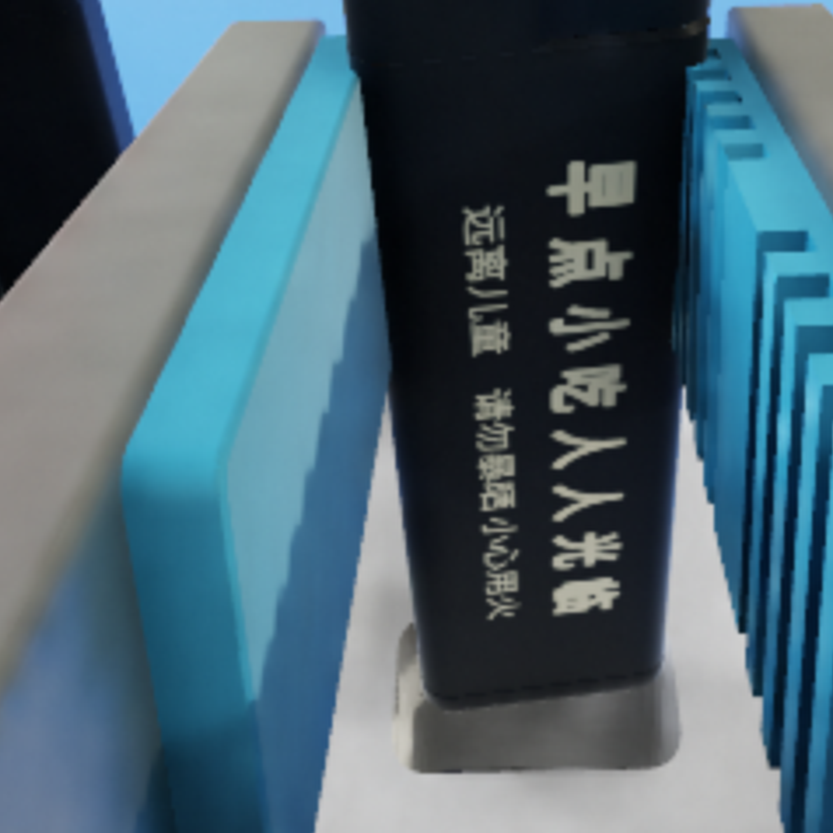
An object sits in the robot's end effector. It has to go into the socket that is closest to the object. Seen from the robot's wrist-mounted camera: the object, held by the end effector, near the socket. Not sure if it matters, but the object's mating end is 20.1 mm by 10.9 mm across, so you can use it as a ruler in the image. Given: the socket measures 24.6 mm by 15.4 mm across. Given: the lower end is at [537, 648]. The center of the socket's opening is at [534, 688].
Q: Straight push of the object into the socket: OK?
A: Not yet. Roll the object 6.8 degrees clockwise, as seen from its rear end. Then guide it straight in.
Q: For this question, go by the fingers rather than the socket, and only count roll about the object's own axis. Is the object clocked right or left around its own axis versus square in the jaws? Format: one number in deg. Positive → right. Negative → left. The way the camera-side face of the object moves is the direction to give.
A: 7.1
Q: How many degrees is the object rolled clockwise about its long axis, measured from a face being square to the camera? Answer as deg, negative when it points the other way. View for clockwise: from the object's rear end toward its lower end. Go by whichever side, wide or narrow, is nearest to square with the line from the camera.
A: -7.2
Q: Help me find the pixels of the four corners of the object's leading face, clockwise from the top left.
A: [414, 608], [641, 581], [669, 690], [425, 720]
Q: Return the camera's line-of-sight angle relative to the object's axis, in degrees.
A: 34.3 degrees
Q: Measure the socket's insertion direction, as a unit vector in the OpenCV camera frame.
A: [0.05, 0.78, 0.62]
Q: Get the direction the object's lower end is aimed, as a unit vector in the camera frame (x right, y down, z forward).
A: [0.04, 0.79, 0.61]
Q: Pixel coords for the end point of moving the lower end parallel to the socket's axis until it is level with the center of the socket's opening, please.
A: [539, 687]
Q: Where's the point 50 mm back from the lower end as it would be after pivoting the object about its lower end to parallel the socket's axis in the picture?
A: [517, 176]
